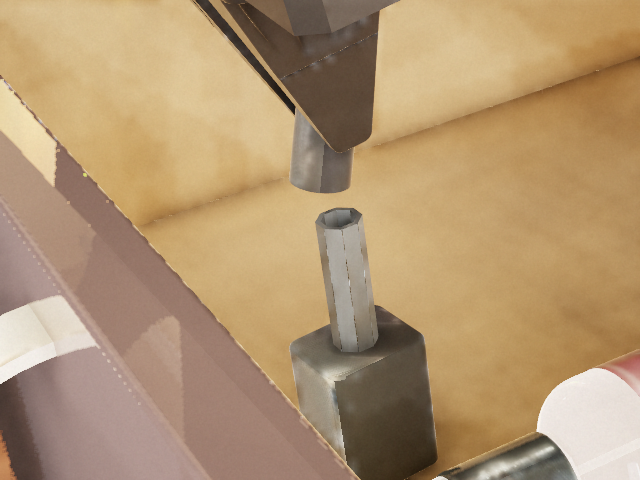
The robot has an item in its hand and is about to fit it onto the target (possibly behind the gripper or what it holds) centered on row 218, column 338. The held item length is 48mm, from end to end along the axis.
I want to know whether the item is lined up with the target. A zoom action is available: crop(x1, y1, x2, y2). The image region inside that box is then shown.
crop(240, 130, 380, 270)
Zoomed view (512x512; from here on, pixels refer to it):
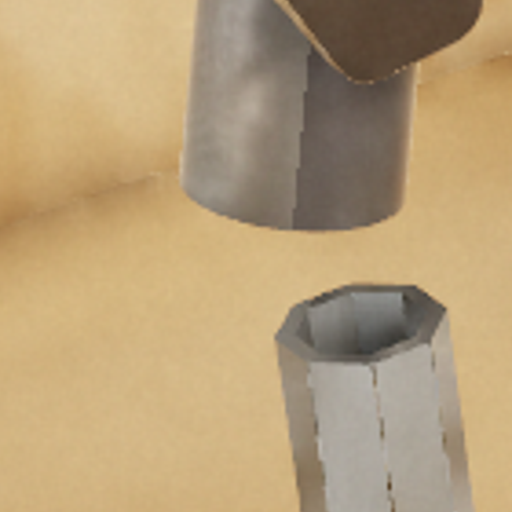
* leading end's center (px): (292,187)
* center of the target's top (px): (360,323)
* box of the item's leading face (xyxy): [178, 143, 406, 232]
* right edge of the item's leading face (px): (406,194)
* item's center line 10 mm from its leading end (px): (304,62)
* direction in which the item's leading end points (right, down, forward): [-0.09, 0.91, 0.41]
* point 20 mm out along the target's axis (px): (326,81)
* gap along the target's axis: 7.2 mm
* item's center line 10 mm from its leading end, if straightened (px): (275,67)
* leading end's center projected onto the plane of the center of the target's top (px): (305,271)
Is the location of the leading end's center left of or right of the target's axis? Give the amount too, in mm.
3.6 mm left
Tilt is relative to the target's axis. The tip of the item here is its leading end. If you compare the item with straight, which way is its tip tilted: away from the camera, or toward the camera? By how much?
Toward the camera, 4 degrees
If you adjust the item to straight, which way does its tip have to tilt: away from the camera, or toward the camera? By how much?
Away from the camera, 4 degrees
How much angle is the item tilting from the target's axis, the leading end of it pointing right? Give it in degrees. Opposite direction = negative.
-13
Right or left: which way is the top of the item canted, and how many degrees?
Right, 13 degrees
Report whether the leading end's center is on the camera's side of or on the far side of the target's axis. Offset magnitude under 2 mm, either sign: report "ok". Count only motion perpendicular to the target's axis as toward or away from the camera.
far side
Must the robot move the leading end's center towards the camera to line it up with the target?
yes
